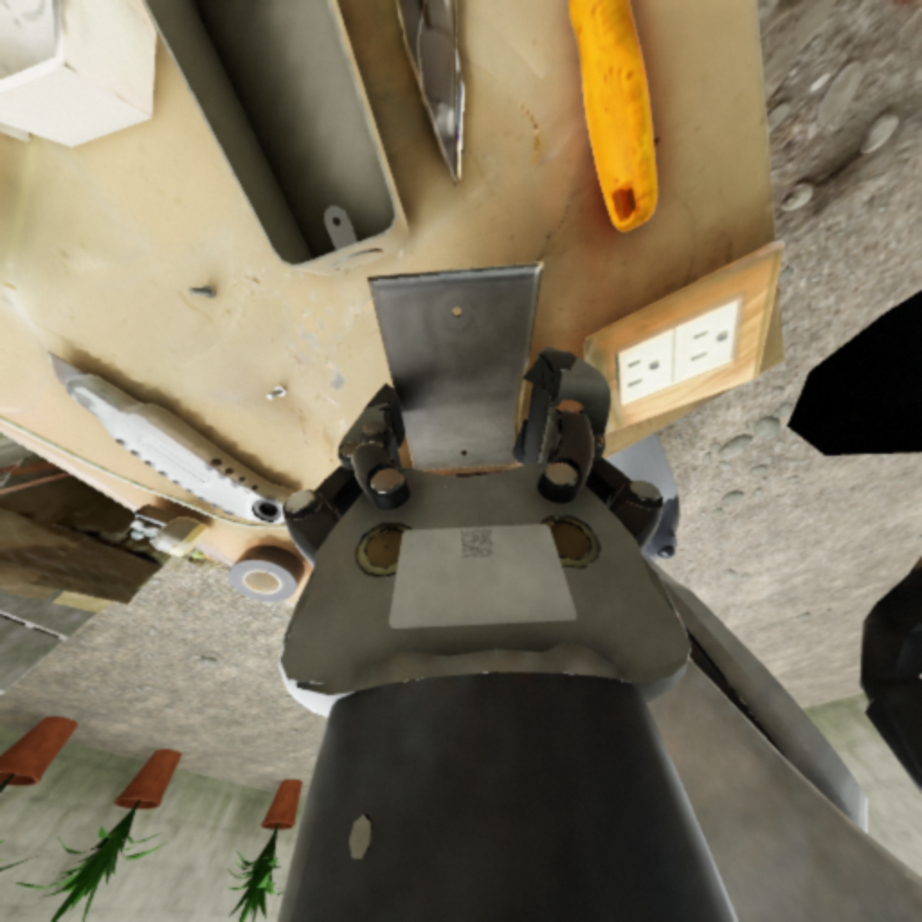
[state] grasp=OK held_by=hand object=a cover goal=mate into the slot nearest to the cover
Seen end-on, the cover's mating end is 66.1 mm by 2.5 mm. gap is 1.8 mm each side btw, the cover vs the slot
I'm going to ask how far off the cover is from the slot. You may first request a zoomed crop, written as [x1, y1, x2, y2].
[340, 220, 650, 530]
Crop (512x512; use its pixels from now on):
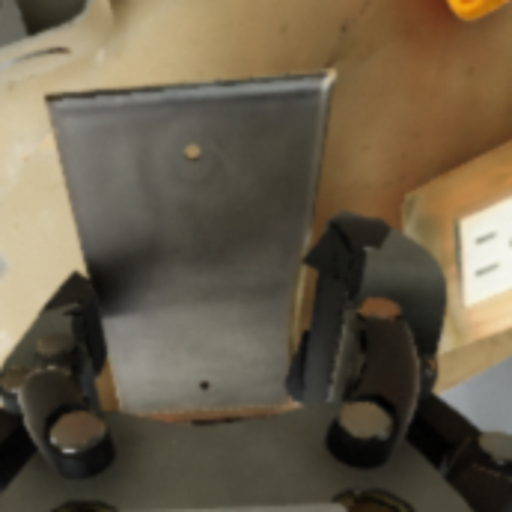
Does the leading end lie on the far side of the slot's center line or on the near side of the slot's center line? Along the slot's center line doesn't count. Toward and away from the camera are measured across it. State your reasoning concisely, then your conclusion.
Leading end at [204, 409], slot at [212, 425]
Gap along the axis ≈ 3.8 mm
Pushed straight in, it lands at [205, 415]
Its miss has a component of 10.2 px to the far side
Scale that way ≈ 1.89 px/mm
Offset = 10.2 / 1.89 = 5.4 mm
Answer: far side
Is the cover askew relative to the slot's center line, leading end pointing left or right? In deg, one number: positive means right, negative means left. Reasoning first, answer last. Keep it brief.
Leading end at [204, 409]
50 mm back along its center line: [200, 304]
If it were straight, that would be at [200, 304]
The difference has a component of 0.6 px right
At about 3.12 px/mm, that's 0.6 / 3.12 = 0.2 mm
Its rear end leans asin(0.2 / 50) = 0° that way
Answer: 0
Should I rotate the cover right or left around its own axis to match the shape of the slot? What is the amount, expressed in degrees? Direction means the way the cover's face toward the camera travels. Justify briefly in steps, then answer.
Across its leading end, its midline runs from [122, 414] to [286, 404]
Matched to the slot, that would run from [122, 415] to [286, 403]
So it's rolled about 1° left
Answer: right, 1 degree
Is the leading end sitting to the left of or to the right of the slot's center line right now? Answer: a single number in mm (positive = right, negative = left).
-2.8
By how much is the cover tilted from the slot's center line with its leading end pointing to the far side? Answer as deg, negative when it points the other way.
0
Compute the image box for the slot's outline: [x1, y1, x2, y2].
[124, 413, 301, 438]
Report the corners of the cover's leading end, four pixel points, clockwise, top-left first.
[122, 411], [285, 402], [286, 406], [122, 416]
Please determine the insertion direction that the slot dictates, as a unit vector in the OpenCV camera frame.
[0.04, 0.69, 0.73]
